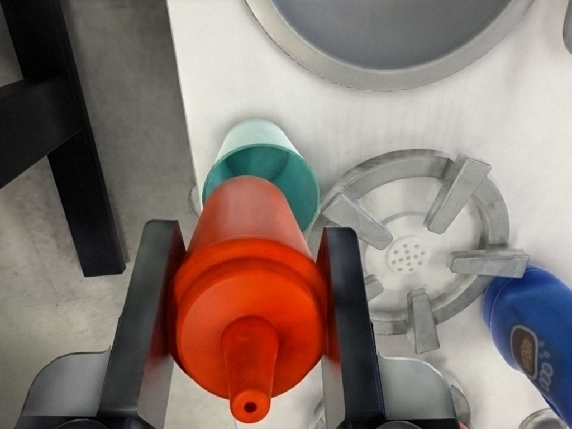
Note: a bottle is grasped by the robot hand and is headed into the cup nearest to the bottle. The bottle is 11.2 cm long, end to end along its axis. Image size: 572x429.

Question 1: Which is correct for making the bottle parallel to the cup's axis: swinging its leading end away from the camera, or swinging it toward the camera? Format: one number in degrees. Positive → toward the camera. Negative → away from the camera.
12
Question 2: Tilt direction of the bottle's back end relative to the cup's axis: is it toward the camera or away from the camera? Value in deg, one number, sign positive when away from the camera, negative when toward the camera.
-12
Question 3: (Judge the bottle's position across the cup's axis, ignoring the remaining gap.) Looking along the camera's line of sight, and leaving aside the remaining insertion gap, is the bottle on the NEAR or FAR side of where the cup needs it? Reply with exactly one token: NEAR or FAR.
FAR
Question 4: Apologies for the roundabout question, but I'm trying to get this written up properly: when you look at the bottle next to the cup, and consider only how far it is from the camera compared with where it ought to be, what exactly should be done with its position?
Move it closer to the camera
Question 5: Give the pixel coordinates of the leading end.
(247, 218)
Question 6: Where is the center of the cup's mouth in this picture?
(261, 200)
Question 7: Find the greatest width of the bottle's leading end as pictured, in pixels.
88 px
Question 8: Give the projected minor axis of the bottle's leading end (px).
84 px
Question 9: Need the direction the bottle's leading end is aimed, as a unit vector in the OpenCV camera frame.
[-0.10, -0.24, 0.97]
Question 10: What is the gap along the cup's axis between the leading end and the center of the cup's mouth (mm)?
7 mm
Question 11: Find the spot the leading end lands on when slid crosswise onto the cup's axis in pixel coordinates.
(262, 208)
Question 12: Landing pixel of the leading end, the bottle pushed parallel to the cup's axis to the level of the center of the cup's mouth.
(246, 210)
